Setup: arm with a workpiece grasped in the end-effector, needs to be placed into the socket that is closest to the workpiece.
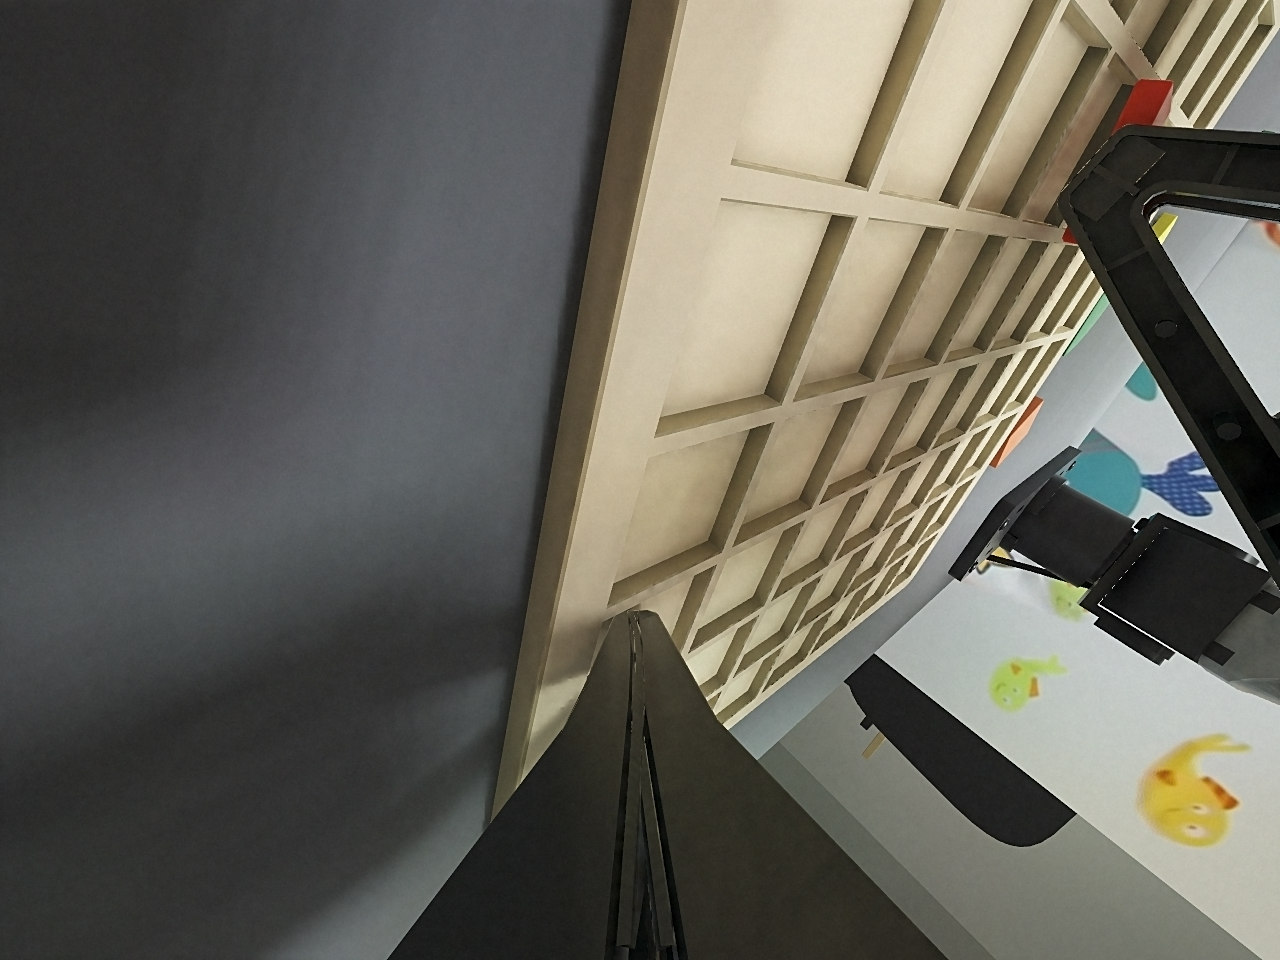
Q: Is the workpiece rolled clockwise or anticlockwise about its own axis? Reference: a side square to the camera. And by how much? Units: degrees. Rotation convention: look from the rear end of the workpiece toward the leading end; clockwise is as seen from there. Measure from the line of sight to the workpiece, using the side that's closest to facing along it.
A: 5 degrees clockwise
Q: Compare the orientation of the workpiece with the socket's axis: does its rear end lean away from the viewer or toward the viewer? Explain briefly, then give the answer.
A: Leading end at (1101,172)
10 mm back along its center line: (1165,180)
If it were straight, that would be at (1161,185)
The difference has a component of 1.3 px away from the viewer
At about 1.05 px/mm, that's 1.3 / 1.05 = 1.2 mm
Its rear end leans asin(1.2 / 10) = 7° that way, so its leading end points toward the viewer
Answer: Away
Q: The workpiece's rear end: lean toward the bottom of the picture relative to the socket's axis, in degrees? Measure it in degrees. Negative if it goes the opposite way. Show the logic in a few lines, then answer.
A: Leading end at (1101,172)
10 mm back along its center line: (1165,180)
If it were straight, that would be at (1161,185)
The difference has a component of 6.8 px toward the top of the picture
At about 7.2 px/mm, that's 6.8 / 7.2 = 0.9 mm
Its rear end leans asin(0.9 / 10) = 5° that way, so its leading end points toward the bottom of the picture
Answer: -5
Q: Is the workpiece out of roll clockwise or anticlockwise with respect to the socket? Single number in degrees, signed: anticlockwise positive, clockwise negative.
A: -1
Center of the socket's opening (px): (1082,152)
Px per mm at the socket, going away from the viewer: 1.4
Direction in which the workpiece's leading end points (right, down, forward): [-0.75, -0.42, 0.51]
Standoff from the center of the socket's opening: 5.2 mm
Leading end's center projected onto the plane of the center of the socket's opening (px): (1072,165)
